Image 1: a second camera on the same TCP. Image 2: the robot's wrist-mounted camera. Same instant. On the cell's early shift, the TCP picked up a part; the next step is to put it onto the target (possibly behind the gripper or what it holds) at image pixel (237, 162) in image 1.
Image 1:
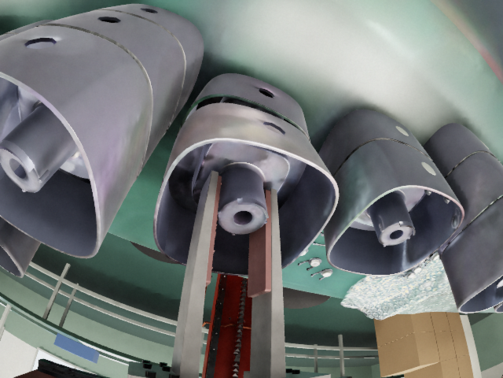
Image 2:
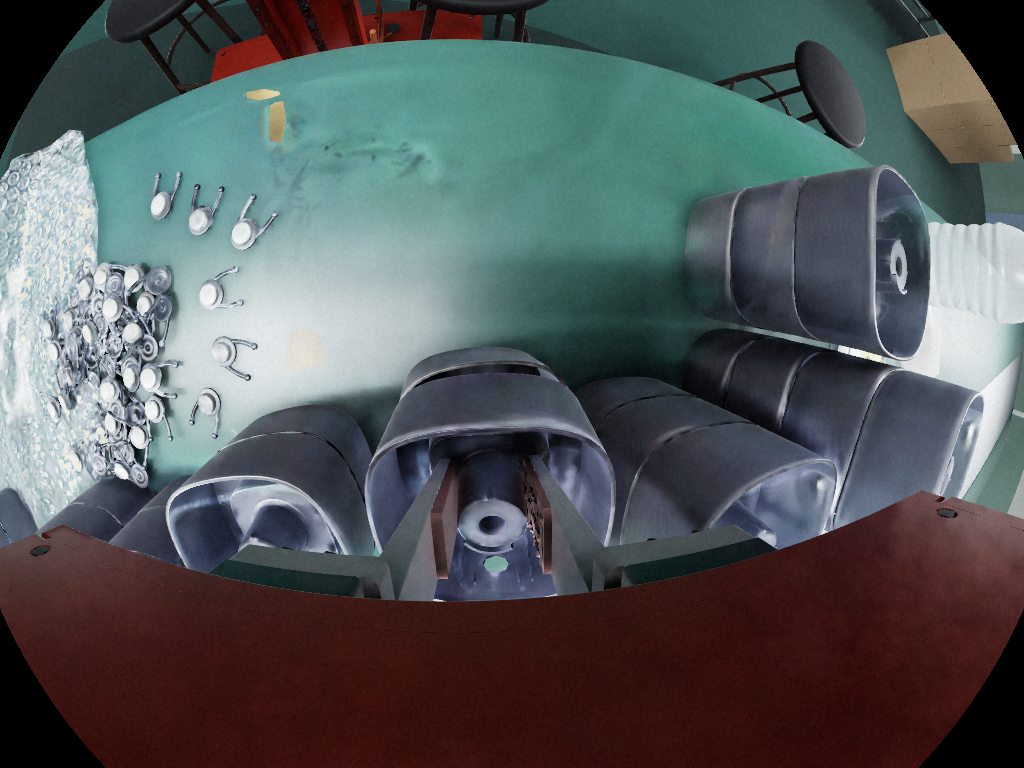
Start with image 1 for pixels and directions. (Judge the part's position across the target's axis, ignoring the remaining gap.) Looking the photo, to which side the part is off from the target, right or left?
Right

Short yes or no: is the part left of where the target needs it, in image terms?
No

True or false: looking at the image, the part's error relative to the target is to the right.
True

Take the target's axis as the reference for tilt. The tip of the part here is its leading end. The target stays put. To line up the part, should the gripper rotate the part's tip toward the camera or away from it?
Rotate the tip 6° toward the camera.

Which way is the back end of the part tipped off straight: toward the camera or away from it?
The back end is tipped toward the camera.

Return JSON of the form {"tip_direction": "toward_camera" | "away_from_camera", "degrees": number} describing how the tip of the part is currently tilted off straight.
{"tip_direction": "away_from_camera", "degrees": 6}

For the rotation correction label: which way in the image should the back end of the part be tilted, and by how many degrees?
Left, 10°

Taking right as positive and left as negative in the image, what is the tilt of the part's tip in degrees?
-10°
